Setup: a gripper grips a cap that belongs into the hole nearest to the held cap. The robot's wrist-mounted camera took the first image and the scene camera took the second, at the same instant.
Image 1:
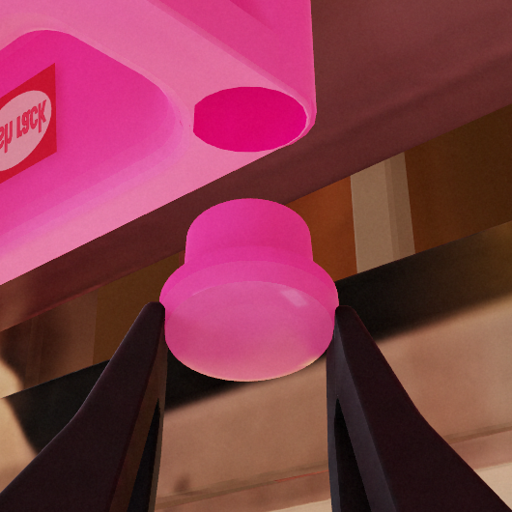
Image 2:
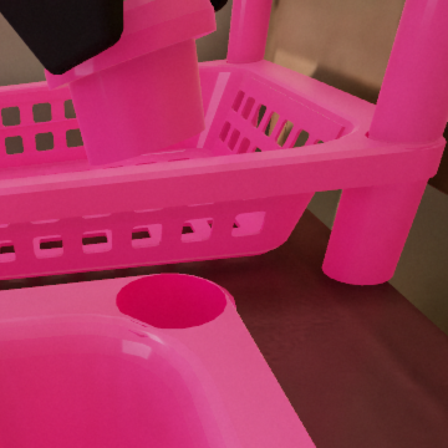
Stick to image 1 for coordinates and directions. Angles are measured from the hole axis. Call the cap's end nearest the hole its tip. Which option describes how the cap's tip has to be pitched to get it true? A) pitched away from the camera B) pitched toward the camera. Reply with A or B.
B
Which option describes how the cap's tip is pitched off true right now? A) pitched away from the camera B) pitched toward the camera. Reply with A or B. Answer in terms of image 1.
A
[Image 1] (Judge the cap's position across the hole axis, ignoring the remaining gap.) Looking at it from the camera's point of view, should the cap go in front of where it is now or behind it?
behind
